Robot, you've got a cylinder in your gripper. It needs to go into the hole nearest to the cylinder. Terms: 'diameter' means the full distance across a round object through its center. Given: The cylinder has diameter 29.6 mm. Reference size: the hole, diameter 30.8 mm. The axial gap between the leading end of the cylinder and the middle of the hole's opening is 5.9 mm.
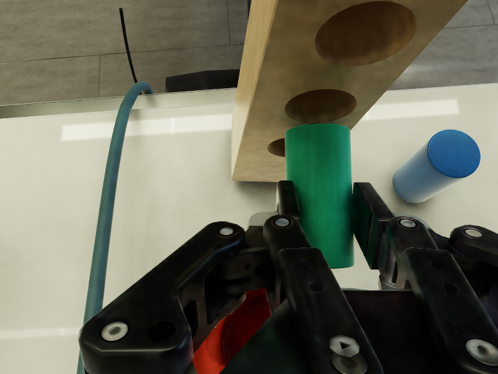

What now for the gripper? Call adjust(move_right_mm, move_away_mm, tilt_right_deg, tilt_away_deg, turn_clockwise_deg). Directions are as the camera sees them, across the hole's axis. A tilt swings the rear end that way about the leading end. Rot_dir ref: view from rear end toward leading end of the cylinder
adjust(2.0, -11.6, 2, -10, 0)

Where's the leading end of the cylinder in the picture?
[317, 131]

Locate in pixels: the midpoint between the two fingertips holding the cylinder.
[319, 201]

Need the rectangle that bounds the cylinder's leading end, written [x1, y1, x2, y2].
[284, 123, 350, 138]

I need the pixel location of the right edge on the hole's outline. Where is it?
[356, 104]

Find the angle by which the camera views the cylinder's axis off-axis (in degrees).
77 deg

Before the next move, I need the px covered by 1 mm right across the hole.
2.3

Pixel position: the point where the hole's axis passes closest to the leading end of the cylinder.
[320, 120]

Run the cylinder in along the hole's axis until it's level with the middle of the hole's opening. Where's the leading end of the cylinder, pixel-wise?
[316, 119]

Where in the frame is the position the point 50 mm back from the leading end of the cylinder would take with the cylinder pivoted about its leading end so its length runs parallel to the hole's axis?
[323, 239]
